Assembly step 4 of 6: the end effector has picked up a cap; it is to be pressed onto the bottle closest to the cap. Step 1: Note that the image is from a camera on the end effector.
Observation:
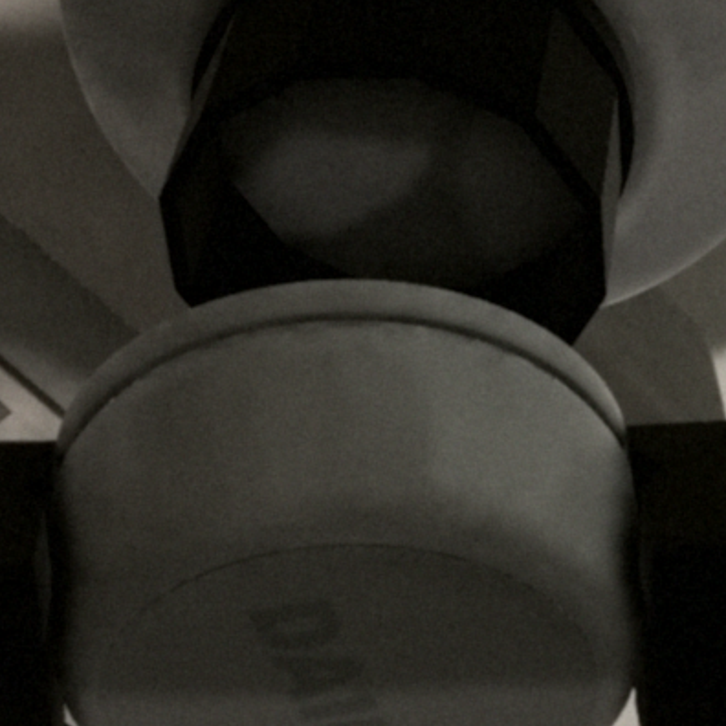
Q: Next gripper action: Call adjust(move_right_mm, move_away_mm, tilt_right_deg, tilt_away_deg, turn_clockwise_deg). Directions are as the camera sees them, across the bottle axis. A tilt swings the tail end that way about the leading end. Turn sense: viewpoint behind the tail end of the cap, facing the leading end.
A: adjust(-0.8, -2.6, -12, -6, 0)
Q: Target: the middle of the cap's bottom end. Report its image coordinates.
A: (340, 471)
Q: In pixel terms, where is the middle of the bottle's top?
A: (381, 248)
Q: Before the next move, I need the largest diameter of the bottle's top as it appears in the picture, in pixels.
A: 446 px
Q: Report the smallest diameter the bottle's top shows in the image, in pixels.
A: 347 px
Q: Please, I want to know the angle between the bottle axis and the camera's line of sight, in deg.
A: 39 degrees
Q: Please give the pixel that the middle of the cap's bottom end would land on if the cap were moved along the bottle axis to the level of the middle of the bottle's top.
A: (385, 276)
